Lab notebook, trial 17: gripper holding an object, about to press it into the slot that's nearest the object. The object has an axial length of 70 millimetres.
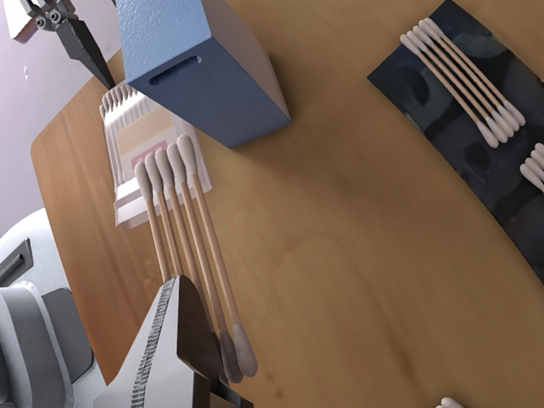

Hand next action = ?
Tilt the object's back end 4.1° left and 5.1° away from the camera, pivoting on its leading end. Move the object 9.0 mm right and 6.8 mm away from the camera. Then push it straight in.
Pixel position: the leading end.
(161, 147)
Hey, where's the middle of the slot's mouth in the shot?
(175, 71)
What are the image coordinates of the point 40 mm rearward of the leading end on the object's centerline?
(195, 275)
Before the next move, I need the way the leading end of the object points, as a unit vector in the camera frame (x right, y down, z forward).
[-0.23, -0.84, 0.48]
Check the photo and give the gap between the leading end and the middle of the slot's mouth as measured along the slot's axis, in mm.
32.0 mm
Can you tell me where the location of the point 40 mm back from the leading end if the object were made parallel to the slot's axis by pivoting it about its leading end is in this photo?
(185, 279)
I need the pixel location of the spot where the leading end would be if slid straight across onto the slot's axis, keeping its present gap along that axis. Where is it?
(192, 151)
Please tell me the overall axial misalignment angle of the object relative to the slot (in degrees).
6.5°
